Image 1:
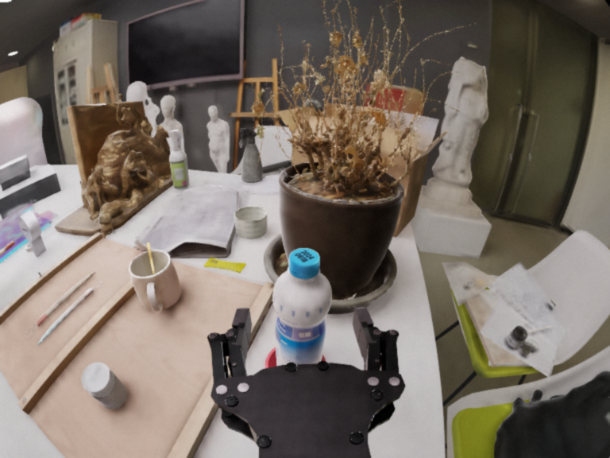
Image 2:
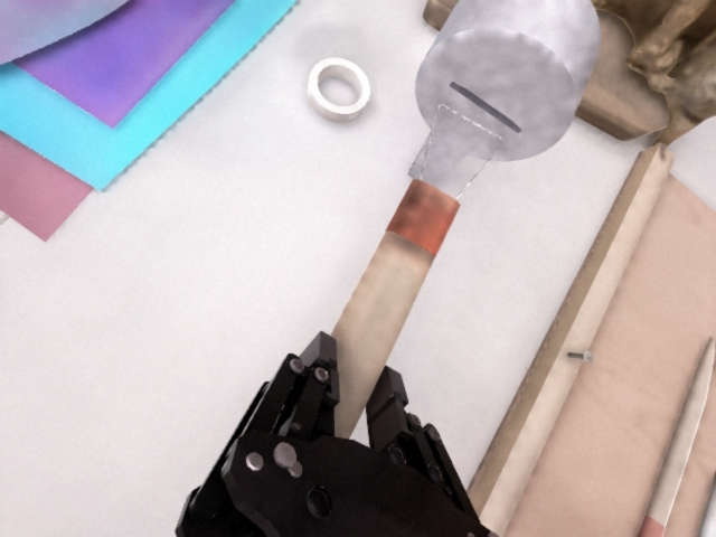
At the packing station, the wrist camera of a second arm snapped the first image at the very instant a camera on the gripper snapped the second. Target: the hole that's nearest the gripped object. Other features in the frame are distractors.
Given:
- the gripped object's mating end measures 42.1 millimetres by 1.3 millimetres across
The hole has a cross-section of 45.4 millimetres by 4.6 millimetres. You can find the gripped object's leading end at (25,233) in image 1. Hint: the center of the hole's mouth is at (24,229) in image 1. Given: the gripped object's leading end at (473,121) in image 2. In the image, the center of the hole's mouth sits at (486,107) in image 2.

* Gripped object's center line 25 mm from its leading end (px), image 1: (19,237)
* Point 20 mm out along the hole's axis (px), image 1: (19,233)
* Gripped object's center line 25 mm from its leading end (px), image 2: (455,156)
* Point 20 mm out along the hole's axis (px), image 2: (472,136)
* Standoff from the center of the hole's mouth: 2.7 mm
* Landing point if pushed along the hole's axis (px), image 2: (474,117)
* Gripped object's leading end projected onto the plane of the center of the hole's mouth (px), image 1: (25,232)
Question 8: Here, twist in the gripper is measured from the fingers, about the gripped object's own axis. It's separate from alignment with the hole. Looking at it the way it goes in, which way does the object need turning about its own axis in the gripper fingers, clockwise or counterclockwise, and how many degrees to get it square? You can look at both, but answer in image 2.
17° clockwise
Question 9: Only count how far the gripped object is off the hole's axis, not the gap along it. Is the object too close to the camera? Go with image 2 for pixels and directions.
No.
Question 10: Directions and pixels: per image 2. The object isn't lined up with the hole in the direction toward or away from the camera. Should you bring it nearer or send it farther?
Nearer
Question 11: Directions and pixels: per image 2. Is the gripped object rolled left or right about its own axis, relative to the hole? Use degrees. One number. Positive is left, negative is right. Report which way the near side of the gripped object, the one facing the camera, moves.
6
